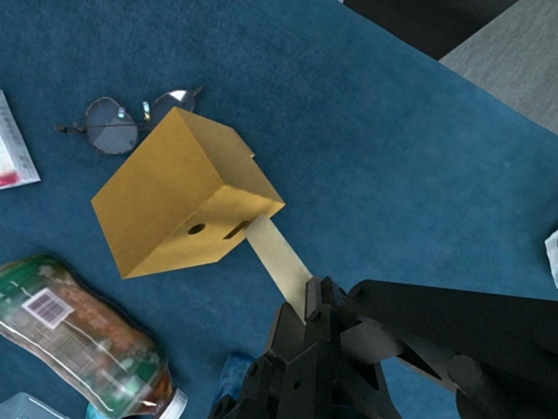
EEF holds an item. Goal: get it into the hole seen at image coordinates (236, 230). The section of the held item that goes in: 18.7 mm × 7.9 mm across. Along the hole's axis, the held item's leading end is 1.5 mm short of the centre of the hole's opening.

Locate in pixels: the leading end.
(255, 223)

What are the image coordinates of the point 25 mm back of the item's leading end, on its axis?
(274, 252)

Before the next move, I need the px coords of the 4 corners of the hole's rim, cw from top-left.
(221, 239), (244, 220), (251, 221), (230, 239)

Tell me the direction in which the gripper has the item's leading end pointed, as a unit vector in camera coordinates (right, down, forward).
[-0.55, -0.70, 0.45]

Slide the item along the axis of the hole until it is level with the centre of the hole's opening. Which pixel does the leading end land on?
(253, 222)

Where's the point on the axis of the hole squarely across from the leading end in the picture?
(237, 231)

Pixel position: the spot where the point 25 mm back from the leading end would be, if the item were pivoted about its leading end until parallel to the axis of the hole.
(275, 254)

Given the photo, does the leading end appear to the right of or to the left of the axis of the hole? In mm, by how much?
12.5 mm right

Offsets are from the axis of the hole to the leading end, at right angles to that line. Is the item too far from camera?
Yes

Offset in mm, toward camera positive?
-5.1 mm

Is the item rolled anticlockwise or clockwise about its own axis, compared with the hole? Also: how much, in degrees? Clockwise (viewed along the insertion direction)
0 degrees

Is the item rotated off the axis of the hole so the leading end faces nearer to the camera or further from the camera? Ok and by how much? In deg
10 degrees further

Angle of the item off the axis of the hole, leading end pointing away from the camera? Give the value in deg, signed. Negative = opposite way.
+10
